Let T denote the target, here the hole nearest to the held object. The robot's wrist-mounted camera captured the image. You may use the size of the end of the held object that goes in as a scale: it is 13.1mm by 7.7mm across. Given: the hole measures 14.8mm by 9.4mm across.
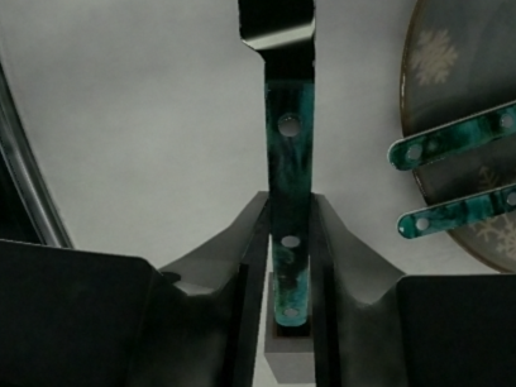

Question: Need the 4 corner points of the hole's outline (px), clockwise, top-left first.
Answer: (277, 318), (310, 317), (310, 336), (276, 337)
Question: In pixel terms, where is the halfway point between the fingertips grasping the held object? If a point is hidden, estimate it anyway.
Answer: (291, 190)
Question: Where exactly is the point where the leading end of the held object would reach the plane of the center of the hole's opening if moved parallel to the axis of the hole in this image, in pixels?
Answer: (292, 324)
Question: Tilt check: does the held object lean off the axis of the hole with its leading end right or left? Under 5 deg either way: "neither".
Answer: Left
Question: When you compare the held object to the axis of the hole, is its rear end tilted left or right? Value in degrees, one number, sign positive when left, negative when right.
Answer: -7
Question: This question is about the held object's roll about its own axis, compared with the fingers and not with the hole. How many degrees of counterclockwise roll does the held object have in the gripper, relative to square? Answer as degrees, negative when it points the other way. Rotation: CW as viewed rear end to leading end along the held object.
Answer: 2
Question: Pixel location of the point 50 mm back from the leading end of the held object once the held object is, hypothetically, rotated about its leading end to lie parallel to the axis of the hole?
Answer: (273, 257)
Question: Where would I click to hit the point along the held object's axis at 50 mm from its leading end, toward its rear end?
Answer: (290, 249)
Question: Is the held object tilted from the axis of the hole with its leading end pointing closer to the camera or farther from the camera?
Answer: Closer
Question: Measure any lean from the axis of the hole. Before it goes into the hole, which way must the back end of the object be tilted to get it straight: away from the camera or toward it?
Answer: The back end must be tilted 2° toward the camera.
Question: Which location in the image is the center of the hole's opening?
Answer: (293, 327)
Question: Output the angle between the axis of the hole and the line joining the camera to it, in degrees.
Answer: 25 deg
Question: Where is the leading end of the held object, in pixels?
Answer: (291, 319)
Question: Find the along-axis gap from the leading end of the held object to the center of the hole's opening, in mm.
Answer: 5.4 mm
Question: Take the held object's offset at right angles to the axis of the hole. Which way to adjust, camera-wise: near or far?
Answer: Near.
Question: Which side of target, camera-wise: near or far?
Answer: Far.
